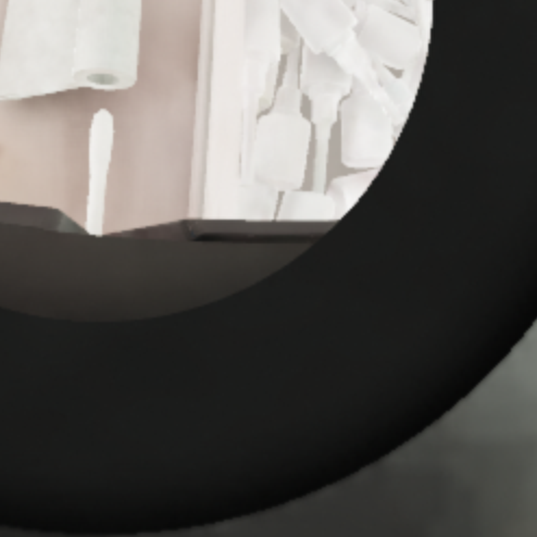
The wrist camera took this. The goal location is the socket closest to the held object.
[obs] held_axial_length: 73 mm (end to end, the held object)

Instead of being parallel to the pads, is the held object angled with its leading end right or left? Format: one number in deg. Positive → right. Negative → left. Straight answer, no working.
-0.2
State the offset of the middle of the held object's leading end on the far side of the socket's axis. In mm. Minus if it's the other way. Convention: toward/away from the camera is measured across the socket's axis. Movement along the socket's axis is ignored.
-4.8
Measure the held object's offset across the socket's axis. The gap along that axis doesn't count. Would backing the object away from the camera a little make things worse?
No
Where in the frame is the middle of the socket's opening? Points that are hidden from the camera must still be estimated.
(103, 79)
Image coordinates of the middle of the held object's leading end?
(103, 110)
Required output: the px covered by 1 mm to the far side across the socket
1.6
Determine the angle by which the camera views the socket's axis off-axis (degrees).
70.6
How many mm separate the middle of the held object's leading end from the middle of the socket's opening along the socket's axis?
8.0 mm
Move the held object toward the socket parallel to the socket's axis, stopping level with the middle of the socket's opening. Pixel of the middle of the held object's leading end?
(107, 71)
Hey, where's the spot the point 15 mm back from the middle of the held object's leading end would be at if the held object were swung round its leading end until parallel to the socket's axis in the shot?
(97, 187)
